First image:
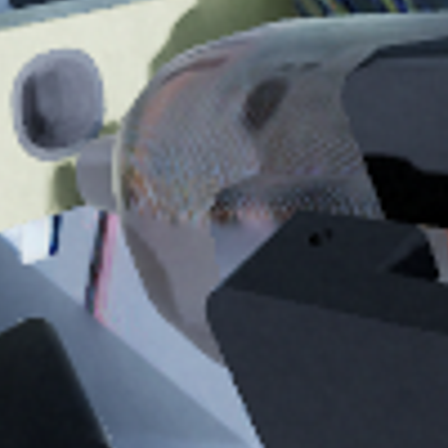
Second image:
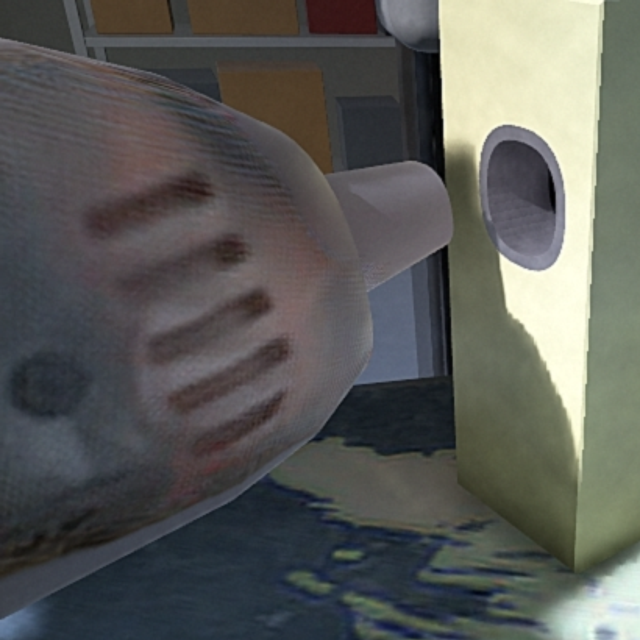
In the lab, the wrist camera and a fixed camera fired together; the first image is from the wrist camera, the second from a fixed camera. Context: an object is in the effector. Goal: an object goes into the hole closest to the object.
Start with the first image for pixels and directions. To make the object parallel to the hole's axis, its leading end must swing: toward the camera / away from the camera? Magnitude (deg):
away, 4°

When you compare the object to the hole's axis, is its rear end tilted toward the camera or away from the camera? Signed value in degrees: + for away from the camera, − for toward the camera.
4

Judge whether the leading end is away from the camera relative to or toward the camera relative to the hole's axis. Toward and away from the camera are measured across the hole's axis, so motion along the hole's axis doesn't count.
away

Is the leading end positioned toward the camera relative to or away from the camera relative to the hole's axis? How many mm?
away, 9 mm

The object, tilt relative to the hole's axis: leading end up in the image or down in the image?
down

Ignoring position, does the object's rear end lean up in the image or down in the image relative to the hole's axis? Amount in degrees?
up, 7°
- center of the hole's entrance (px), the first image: (59, 104)
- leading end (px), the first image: (103, 172)
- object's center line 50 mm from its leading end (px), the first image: (266, 182)
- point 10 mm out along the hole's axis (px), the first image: (83, 108)
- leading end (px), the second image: (425, 203)
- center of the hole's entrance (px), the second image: (520, 199)
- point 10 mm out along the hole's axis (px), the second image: (476, 207)
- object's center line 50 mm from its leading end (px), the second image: (175, 294)
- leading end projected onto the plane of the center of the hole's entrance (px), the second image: (473, 195)
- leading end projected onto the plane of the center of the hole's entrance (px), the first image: (76, 165)

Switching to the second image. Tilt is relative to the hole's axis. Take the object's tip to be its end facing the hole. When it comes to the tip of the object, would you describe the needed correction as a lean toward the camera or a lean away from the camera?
Toward
